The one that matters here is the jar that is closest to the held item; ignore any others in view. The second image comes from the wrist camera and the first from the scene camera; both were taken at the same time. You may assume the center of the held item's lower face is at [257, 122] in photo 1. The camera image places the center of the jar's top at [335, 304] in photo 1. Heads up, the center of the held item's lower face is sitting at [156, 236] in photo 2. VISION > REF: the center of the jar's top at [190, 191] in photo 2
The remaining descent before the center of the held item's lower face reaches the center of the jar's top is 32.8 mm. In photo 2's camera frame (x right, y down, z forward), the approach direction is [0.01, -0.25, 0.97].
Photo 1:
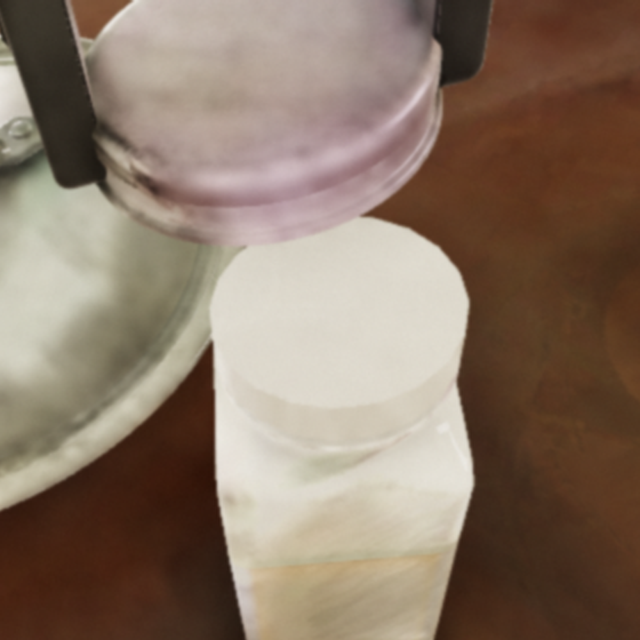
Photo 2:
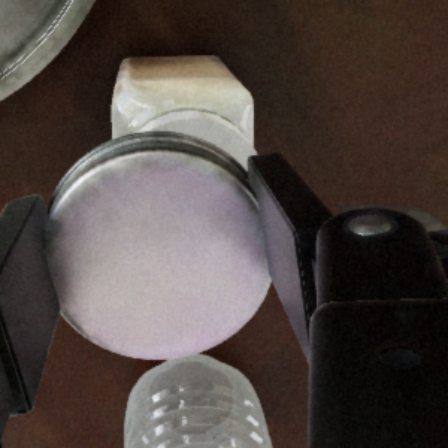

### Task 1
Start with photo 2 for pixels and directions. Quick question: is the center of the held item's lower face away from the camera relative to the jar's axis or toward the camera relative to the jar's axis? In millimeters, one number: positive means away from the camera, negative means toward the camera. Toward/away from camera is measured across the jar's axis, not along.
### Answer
-4.8
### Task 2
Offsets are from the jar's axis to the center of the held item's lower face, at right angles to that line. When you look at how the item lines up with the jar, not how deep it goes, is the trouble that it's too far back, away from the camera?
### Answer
No
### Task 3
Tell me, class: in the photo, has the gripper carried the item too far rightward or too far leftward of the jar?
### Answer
It has carried it too far leftward.
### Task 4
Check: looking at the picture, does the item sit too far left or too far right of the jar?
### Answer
Too far left
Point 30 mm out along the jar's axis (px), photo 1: [337, 149]
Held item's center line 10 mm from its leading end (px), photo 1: [251, 55]
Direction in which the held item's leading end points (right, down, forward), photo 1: [0.21, 0.53, 0.82]
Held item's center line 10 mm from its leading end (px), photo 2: [157, 261]
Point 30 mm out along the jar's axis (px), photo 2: [203, 244]
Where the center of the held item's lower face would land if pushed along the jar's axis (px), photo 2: [152, 179]
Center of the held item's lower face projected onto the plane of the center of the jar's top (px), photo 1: [269, 293]
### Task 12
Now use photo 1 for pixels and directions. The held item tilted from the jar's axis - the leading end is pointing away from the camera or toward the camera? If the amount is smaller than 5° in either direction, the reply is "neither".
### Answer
neither
